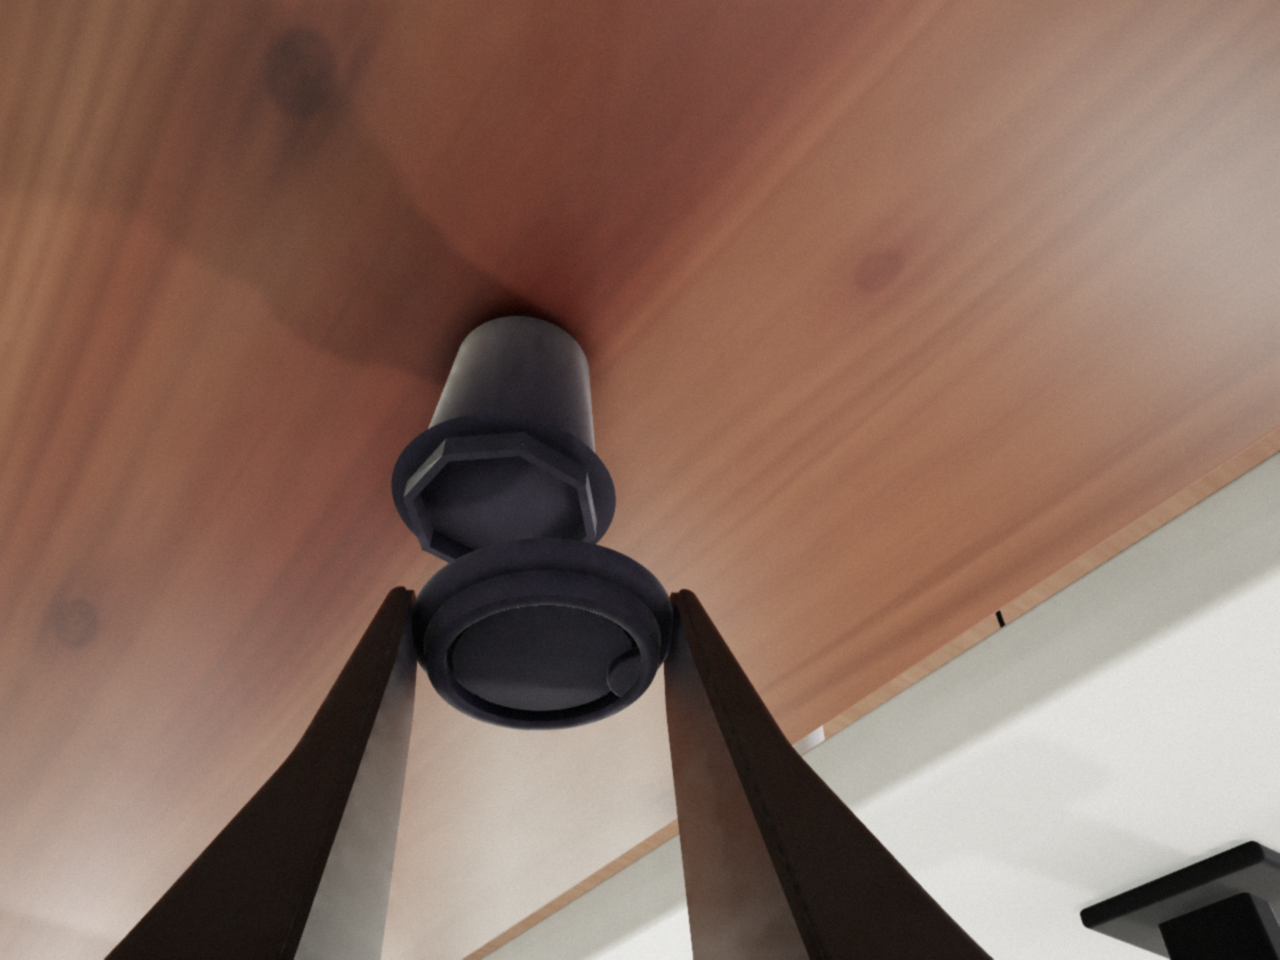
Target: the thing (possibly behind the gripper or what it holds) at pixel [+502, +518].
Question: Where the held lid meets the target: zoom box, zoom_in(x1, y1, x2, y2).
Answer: zoom_in(300, 360, 770, 830)
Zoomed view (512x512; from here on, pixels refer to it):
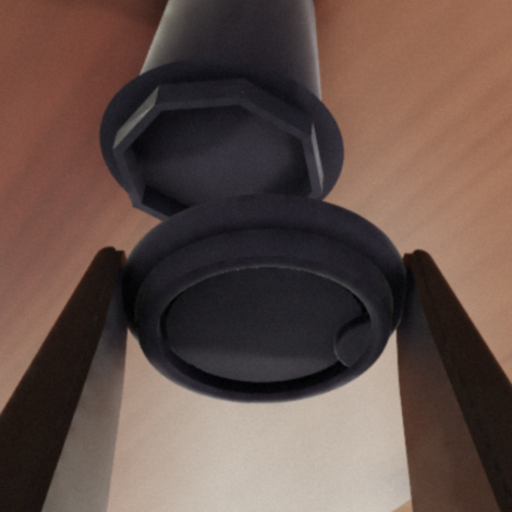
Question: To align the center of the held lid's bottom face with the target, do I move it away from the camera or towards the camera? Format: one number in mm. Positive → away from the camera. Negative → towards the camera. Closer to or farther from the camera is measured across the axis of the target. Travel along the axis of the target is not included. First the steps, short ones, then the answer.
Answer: Leading end at [265, 289], target at [220, 172]
Gap along the axis ≈ 22.7 mm
Pushed straight on, it lands at [277, 162]
Its miss has a component of 17.0 px towards the camera
Scale that way ≈ 4.86 px/mm
Offset = 17.0 / 4.86 = 3.5 mm
So: 3.5
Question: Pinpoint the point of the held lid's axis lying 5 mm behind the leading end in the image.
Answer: [265, 321]
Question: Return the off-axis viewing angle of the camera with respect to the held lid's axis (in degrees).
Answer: 52
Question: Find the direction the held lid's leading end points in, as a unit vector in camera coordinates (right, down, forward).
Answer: [-0.07, -0.69, 0.72]
